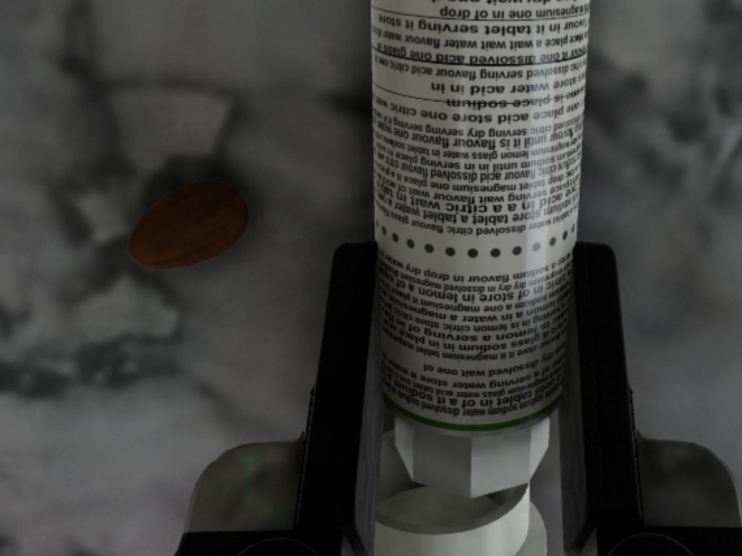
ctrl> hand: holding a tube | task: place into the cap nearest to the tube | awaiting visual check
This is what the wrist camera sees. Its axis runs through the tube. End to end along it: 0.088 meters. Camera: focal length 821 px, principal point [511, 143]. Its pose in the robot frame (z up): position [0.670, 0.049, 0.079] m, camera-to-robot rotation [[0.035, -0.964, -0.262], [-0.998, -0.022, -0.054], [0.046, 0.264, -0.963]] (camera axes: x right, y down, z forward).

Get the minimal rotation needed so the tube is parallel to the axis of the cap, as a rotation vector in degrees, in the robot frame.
[0, 3, 0]
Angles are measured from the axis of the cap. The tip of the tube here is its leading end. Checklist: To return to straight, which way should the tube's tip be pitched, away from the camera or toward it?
The tip should be pitched 3° toward the camera.
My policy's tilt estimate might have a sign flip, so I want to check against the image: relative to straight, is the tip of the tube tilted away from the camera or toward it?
The tip is tilted away from the camera.
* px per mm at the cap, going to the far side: 3.9
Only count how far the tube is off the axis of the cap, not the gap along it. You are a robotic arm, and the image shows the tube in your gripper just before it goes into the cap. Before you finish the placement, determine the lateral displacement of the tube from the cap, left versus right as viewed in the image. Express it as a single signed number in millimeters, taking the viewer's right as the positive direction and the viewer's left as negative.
+5.1 mm
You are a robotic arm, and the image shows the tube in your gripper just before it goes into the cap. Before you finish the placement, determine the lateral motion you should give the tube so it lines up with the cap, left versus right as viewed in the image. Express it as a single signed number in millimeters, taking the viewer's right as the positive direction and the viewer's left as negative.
-5.1 mm
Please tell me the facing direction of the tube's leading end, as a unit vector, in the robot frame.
[-1.00, -0.01, -0.02]
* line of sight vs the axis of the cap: 55°
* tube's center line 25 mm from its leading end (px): [474, 300]
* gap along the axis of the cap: 4.7 mm
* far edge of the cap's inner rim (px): [441, 426]
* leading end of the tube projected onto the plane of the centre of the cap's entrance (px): [471, 472]
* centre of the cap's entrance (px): [438, 471]
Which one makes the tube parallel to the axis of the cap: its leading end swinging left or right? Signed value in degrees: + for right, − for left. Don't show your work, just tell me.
0
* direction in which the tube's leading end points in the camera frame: [-0.03, 0.96, 0.28]
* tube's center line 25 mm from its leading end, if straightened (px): [475, 296]
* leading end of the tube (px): [472, 445]
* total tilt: 3°
